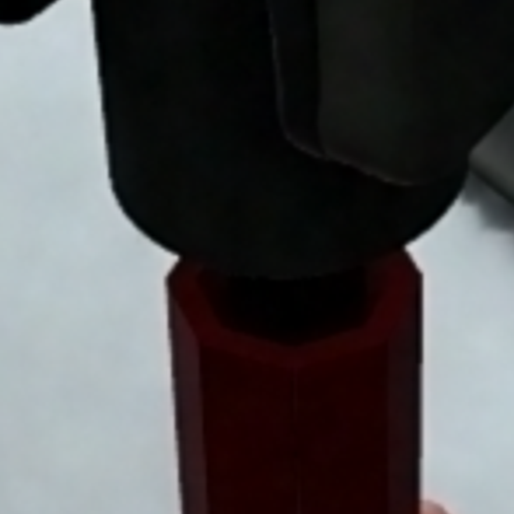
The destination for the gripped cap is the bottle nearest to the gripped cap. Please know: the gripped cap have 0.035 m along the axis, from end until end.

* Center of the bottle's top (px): (294, 277)
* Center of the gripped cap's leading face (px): (289, 160)
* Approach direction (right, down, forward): [-0.02, 0.77, 0.64]
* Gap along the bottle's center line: 10.2 mm
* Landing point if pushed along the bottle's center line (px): (294, 316)

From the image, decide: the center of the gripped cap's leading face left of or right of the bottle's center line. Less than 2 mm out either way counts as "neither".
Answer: neither

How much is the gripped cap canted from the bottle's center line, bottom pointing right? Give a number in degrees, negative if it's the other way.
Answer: +1

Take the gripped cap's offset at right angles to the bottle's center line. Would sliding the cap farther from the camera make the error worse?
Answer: No

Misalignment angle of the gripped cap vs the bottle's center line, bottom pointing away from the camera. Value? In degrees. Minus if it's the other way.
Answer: -1
